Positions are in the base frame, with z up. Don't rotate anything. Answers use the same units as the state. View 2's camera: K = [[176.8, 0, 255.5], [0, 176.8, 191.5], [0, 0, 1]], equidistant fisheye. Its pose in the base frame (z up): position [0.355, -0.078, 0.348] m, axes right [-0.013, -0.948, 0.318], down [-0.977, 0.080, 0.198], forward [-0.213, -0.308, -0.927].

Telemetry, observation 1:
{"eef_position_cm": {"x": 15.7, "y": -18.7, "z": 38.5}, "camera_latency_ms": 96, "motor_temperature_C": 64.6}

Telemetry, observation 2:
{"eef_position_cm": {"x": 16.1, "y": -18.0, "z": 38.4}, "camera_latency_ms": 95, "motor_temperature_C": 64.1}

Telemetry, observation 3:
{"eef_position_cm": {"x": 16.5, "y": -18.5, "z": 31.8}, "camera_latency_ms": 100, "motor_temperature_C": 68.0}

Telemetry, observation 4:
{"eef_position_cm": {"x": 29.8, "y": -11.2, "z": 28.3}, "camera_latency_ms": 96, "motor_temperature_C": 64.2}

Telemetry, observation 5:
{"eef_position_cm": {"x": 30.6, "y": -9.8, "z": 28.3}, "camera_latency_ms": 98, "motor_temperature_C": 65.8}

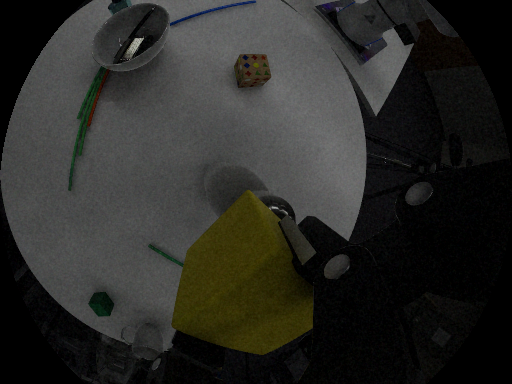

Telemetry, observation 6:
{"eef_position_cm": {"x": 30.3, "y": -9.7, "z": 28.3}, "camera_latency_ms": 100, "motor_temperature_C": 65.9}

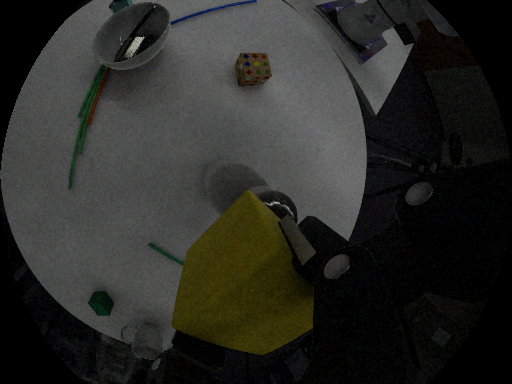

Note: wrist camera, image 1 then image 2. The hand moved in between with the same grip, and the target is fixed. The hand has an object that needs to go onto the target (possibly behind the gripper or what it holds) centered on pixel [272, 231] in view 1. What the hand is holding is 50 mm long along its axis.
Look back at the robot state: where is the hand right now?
{"x": 30.3, "y": -9.7, "z": 28.3}

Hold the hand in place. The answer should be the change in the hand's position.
{"x": 0.0, "y": 0.0, "z": 0.0}

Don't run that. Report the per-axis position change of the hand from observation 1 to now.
{"x": 14.6, "y": 9.0, "z": -10.2}
